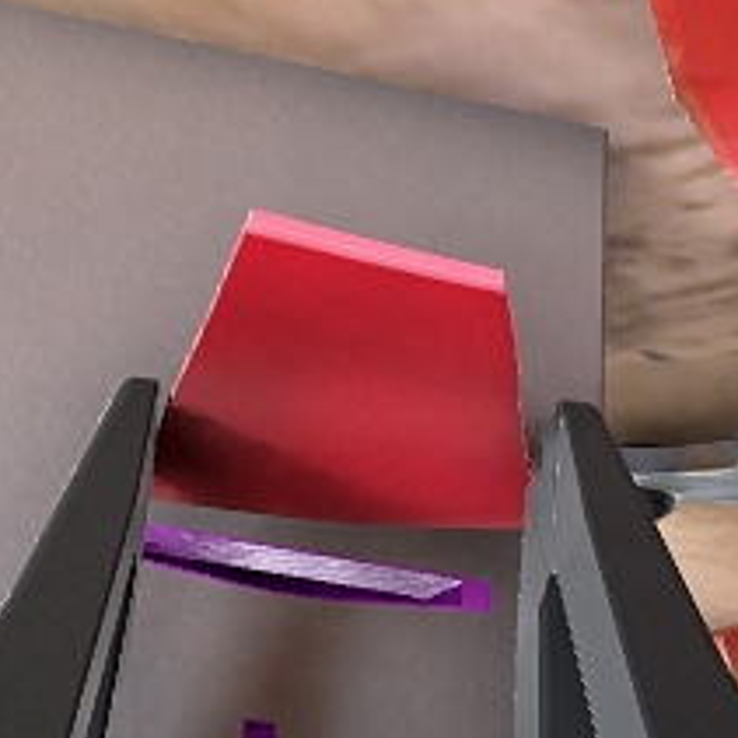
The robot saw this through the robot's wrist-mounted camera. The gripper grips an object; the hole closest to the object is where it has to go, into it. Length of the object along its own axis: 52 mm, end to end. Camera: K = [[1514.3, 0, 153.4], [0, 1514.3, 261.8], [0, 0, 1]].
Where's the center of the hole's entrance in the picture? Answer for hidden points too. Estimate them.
[275, 569]
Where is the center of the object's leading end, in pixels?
[330, 513]
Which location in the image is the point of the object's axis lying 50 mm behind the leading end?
[361, 245]
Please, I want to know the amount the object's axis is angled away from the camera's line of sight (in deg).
24°
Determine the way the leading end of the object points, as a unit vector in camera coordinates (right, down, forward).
[0.05, 0.55, 0.84]
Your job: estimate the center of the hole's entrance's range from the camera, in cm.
17.0 cm
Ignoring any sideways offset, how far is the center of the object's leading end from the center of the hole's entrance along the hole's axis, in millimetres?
12.4 mm
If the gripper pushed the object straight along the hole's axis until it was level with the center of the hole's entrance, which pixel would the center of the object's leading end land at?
[297, 537]
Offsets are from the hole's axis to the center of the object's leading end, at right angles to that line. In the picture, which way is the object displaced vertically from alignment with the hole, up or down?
Up
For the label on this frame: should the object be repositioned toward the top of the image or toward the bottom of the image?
Bottom
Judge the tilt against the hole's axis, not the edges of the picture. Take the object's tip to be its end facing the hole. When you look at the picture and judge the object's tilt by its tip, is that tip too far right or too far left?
The tip is too far right.
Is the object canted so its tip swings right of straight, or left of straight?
Right
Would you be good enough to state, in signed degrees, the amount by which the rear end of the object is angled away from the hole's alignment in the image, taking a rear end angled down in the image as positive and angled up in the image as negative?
-12°
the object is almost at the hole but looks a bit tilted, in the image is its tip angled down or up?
its tip is angled down.
